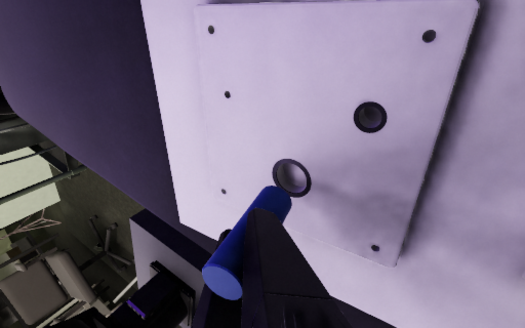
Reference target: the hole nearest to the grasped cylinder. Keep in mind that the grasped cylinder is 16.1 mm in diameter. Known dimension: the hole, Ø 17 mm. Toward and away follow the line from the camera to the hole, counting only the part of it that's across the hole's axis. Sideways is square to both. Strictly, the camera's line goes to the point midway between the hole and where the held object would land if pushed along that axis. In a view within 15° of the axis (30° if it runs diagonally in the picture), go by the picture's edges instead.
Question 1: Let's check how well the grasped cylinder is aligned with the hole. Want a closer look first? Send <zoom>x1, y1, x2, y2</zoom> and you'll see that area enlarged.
<zoom>190, 128, 390, 328</zoom>
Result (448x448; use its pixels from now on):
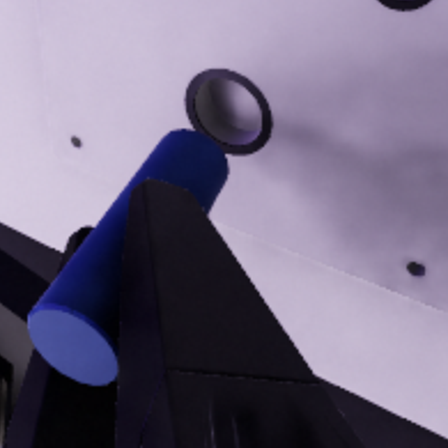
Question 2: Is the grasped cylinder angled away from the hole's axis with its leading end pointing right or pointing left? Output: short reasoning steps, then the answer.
Leading end at (193, 160)
30 mm back along its center line: (129, 258)
If it were straight, that would be at (108, 246)
The difference has a component of 22.9 px right
At about 5.86 px/mm, that's 22.9 / 5.86 = 3.9 mm
Its rear end leans asin(3.9 / 30) = 7° that way, so its leading end points left
So: left
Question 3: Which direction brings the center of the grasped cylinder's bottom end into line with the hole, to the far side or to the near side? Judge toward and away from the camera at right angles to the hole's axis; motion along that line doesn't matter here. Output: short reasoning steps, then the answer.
Leading end at (193, 160), hole at (226, 113)
Gap along the axis ≈ 15.3 mm
Pushed straight in, it lands at (225, 127)
Its miss has a component of 10.7 px to the far side
Scale that way ≈ 3.41 px/mm
Offset = 10.7 / 3.41 = 3.1 mm
So: near side
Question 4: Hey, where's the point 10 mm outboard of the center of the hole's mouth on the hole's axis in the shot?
(205, 133)
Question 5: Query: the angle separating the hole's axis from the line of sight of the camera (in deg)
39 deg
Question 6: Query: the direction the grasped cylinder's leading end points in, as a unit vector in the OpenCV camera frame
[0.40, -0.46, 0.79]
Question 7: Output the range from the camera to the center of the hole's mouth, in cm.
14.1 cm
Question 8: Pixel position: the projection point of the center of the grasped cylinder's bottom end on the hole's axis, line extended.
(193, 145)
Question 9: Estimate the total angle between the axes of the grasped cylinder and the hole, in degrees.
8 deg
